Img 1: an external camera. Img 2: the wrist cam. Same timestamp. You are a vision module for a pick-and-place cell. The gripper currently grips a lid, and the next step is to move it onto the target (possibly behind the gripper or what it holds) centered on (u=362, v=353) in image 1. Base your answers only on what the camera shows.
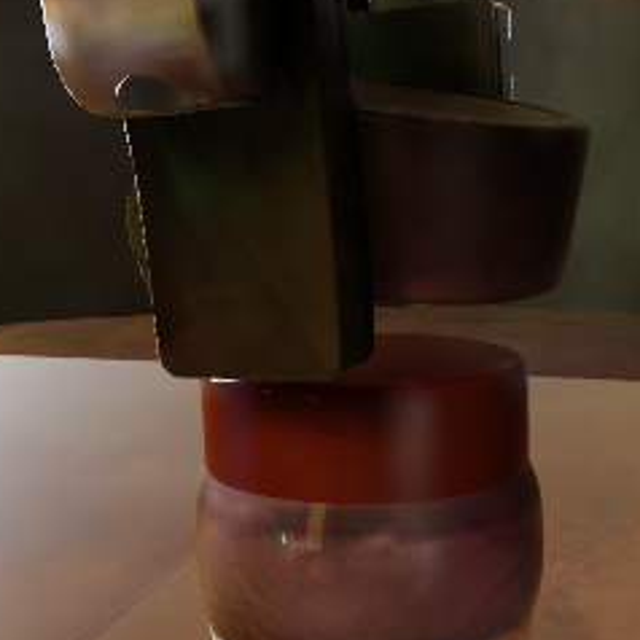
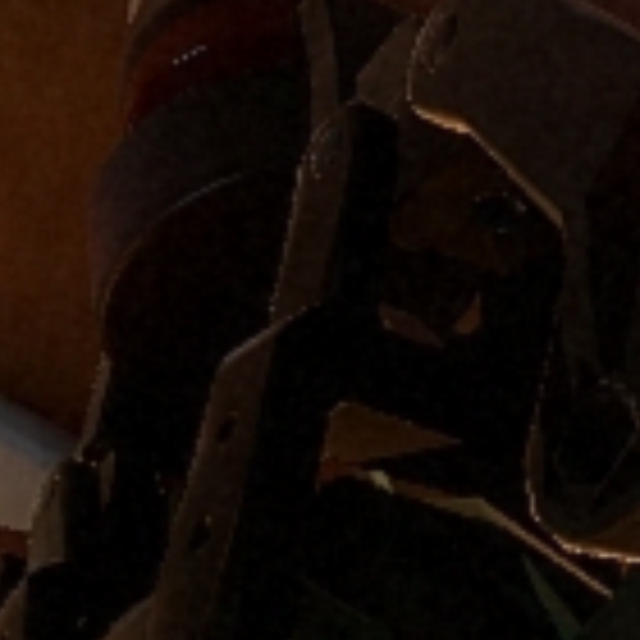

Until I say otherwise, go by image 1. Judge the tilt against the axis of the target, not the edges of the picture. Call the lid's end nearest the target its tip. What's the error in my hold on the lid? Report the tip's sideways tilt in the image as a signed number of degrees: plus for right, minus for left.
-8°
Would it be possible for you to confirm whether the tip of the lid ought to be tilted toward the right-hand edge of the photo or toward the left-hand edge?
It ought to be tilted toward the right-hand edge.
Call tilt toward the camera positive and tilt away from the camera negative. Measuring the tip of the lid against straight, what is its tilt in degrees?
-9°
